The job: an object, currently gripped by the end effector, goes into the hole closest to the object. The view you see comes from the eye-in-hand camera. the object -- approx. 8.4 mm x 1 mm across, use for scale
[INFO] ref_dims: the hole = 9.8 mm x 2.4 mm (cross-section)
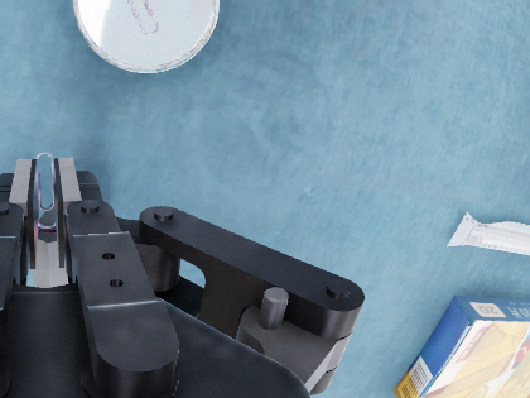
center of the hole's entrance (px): (52, 231)
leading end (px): (47, 228)
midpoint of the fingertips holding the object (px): (45, 192)
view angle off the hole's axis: 61°
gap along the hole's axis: 1.2 mm
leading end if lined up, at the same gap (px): (52, 228)
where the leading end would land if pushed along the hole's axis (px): (47, 231)

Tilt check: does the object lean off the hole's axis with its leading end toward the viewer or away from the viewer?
toward

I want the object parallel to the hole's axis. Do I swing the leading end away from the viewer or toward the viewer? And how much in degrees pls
8° away

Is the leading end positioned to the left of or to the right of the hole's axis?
left

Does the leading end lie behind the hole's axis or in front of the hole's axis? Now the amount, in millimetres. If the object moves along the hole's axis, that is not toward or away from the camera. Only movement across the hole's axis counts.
0.3 mm in front

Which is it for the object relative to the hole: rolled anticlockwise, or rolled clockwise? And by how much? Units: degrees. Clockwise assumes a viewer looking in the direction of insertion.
26° anticlockwise

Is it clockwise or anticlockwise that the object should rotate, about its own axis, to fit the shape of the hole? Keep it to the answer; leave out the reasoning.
clockwise

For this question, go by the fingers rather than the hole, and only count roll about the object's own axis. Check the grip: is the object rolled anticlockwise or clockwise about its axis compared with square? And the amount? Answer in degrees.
14° anticlockwise
